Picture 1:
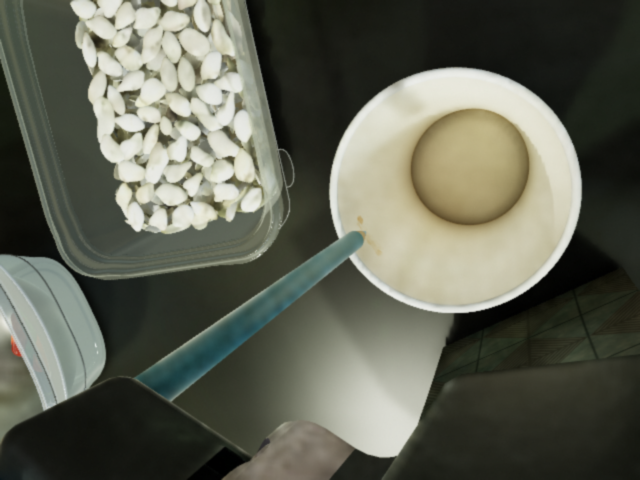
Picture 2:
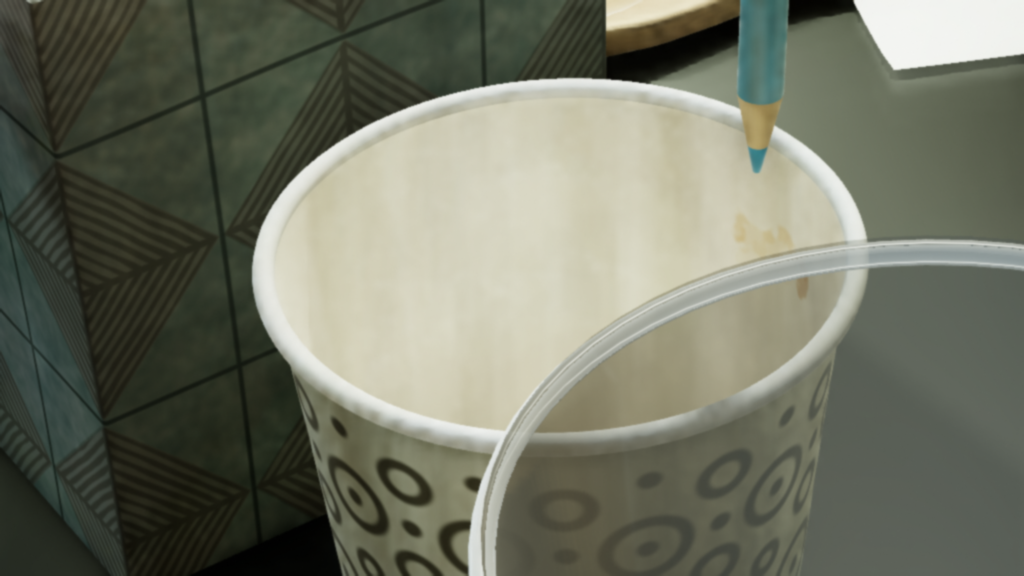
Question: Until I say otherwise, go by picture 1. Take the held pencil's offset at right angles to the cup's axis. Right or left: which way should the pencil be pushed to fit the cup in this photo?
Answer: It should be pushed to the right.

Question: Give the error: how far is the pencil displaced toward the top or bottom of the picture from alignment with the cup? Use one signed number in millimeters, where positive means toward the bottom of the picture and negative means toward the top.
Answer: +15.2 mm

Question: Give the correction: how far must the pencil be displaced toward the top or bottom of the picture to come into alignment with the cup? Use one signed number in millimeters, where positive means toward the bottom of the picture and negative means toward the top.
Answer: -15.2 mm
